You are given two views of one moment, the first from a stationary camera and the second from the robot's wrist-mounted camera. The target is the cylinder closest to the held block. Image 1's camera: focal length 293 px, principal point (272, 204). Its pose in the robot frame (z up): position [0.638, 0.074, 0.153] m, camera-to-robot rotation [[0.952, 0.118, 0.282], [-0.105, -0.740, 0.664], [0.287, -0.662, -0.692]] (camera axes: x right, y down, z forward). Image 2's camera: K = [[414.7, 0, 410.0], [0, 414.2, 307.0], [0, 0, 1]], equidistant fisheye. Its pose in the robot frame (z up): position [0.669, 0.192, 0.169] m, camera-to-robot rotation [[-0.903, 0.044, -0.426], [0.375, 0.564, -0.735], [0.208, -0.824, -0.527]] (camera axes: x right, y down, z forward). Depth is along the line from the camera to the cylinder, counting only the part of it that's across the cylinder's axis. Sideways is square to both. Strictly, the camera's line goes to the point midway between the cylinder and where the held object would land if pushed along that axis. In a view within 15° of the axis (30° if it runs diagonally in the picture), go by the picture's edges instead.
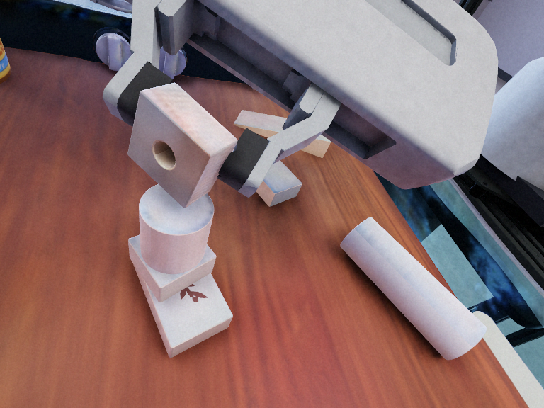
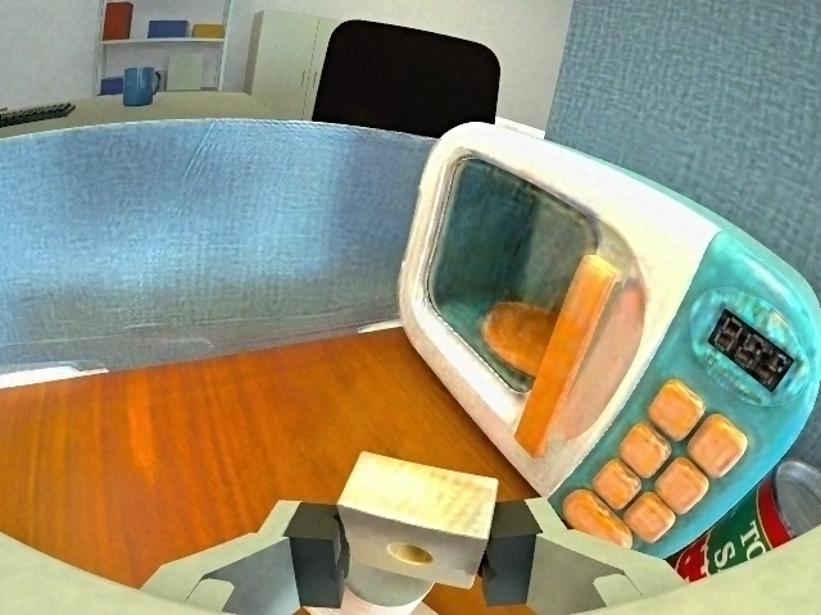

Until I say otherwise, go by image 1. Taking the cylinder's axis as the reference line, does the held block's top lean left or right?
Right
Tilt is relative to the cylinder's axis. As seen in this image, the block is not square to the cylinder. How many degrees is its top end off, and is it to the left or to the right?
11 degrees, to the right
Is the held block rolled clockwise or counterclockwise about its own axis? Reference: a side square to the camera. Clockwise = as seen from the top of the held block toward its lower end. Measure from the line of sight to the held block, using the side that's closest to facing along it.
Clockwise
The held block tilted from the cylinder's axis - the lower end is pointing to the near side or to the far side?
Far side
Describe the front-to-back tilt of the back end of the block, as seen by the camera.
Leaning toward the camera
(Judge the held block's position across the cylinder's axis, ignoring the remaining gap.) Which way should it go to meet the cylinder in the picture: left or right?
Right
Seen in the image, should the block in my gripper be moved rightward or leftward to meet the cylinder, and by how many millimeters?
Rightward, 3.9 mm
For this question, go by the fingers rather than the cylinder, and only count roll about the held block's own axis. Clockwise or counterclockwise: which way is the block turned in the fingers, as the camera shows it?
clockwise
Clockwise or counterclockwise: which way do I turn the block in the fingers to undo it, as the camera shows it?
counterclockwise
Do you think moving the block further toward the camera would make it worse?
No
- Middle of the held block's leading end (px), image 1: (170, 174)
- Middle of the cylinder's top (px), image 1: (178, 205)
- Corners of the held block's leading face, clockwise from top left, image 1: (126, 154), (157, 141), (210, 191), (184, 209)
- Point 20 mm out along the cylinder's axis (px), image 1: (181, 168)
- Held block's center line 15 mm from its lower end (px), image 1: (180, 146)
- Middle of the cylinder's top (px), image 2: (387, 559)
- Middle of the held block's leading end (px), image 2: (418, 552)
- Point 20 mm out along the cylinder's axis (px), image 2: (401, 528)
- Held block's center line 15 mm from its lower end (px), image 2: (418, 525)
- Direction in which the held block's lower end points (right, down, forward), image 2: [0.00, 0.85, 0.53]
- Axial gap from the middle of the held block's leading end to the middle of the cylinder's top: 12.5 mm
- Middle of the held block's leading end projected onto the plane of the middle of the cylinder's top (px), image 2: (407, 569)
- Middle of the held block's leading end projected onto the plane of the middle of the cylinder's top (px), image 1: (168, 196)
